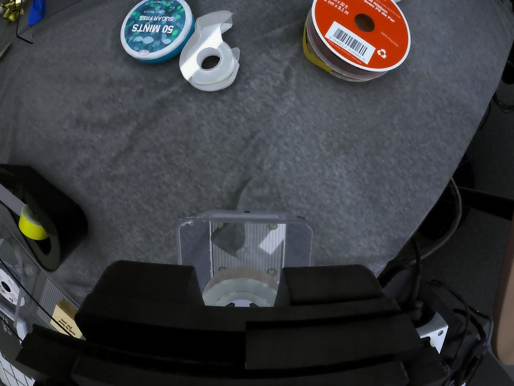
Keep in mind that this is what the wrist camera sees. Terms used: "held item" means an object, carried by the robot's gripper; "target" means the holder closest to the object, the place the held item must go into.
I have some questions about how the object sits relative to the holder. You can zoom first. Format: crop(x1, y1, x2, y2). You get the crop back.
crop(140, 166, 360, 386)
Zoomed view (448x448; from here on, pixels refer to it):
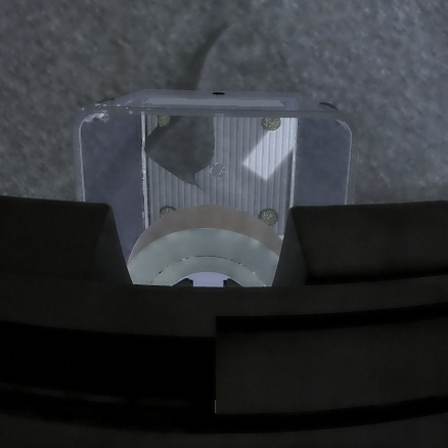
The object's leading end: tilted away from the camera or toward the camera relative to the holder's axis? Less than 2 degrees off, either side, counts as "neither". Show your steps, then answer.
If it were straight, the object would be seen about 33° from end-on
It's seen about 30° from end-on
Its tail end leans 33 - 30 = 3° toward the camera, so its leading end points away from the camera
=> away
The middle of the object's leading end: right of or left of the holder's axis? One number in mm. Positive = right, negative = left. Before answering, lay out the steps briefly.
Leading end at [210, 278], holder at [213, 241]
Gap along the axis ≈ 24.7 mm
Pushed straight in, it lands at [212, 242]
Its miss has a component of 0.5 px left
Scale that way ≈ 2.75 px/mm
Offset = 0.5 / 2.75 = 0.2 mm
=> -0.2
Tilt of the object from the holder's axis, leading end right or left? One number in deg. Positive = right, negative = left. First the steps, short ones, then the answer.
Leading end at [210, 278]
10 mm back along its center line: [209, 294]
If it were straight, that would be at [208, 296]
The difference has a component of 0.0 px right
At about 3.28 px/mm, that's 0.0 / 3.28 = 0.0 mm
Its tail end leans asin(0.0 / 10) = 0° that way
=> 0
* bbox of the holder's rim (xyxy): [77, 112, 353, 339]
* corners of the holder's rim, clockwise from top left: [77, 112], [353, 117], [330, 339], [97, 333]
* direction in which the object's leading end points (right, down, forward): [-0.01, -0.10, 0.99]
